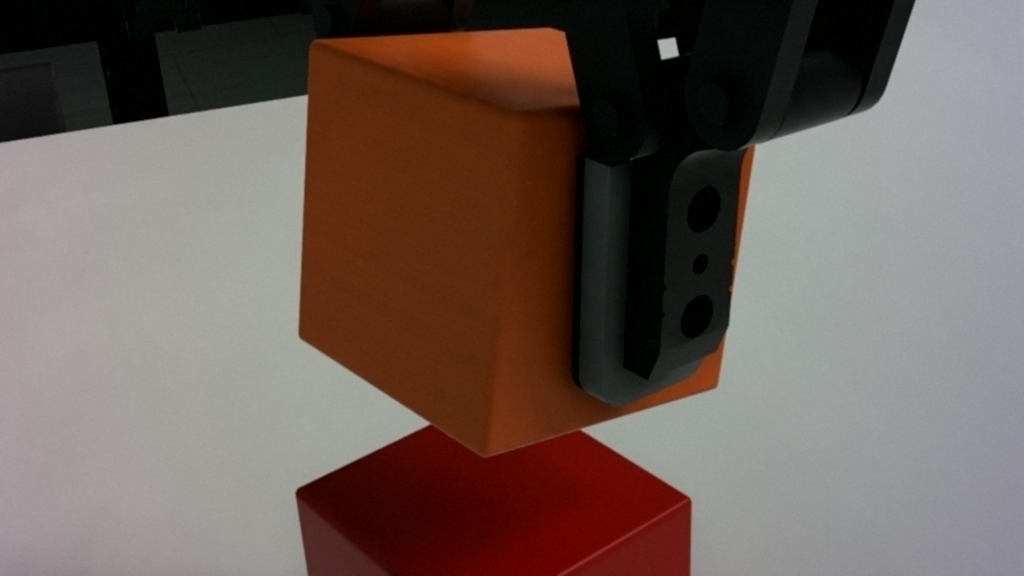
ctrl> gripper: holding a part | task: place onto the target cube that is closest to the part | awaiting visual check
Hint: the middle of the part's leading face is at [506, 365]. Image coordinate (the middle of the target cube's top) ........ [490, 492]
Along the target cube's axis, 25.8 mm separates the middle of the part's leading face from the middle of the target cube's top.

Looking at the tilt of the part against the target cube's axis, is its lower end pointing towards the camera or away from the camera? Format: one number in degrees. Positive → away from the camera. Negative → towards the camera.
-8.1
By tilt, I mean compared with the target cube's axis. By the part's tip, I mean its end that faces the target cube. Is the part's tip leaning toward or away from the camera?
It's leaning toward the camera.
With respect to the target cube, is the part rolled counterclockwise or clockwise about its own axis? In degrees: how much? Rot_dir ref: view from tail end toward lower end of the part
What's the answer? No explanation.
Counterclockwise, 0.5°
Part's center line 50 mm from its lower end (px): [535, 63]
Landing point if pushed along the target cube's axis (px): [513, 492]
